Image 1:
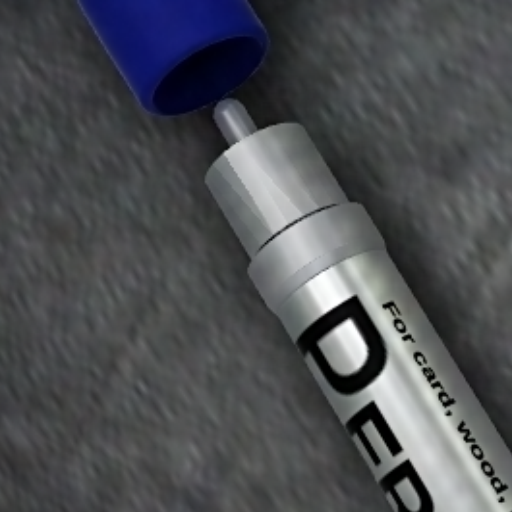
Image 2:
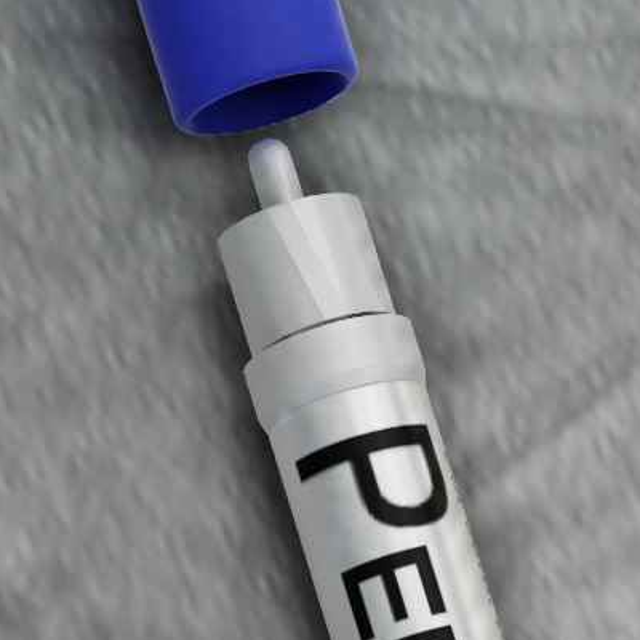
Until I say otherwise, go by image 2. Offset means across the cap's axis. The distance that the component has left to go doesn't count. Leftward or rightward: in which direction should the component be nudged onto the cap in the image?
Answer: Rightward

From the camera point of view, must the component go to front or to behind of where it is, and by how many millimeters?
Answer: To front, 0.9 mm
